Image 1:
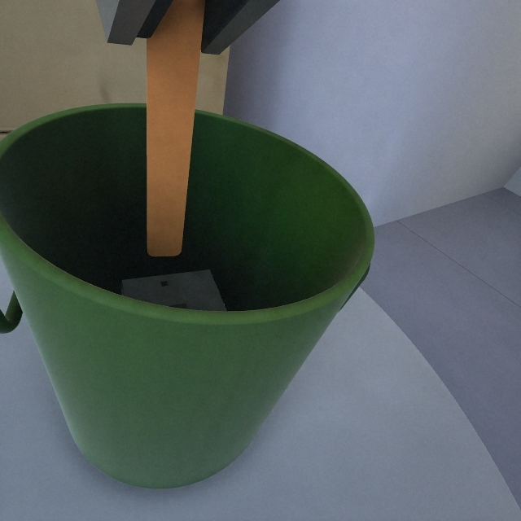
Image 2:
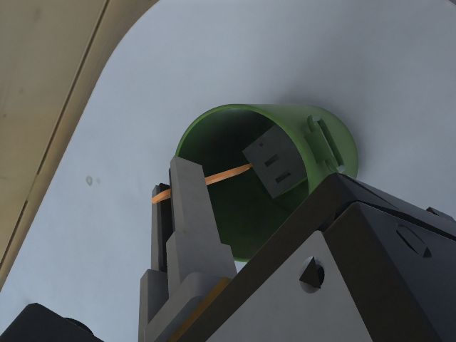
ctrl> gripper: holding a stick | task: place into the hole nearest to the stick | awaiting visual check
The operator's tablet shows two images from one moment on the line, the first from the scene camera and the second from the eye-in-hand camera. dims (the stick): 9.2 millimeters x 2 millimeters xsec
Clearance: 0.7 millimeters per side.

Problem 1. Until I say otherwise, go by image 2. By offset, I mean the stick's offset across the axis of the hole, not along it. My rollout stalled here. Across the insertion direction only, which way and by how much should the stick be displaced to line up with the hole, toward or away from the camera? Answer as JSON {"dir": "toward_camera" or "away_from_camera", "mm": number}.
{"dir": "toward_camera", "mm": 3.7}
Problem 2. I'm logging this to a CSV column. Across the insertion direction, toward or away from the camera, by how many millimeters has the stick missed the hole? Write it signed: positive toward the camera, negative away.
-3.7
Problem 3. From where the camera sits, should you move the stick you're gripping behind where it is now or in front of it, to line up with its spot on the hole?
In front
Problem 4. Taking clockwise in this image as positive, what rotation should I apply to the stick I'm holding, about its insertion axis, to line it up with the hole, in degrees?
-6.5°
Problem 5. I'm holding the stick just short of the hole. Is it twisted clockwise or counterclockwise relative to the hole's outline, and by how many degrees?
Clockwise, 6.5 degrees.
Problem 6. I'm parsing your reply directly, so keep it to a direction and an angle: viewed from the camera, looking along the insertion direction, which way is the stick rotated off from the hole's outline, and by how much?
clockwise 6.5°
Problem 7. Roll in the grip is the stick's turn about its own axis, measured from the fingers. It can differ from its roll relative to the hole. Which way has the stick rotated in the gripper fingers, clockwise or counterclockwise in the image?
Clockwise
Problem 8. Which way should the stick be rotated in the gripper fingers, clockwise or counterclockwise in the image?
Counterclockwise
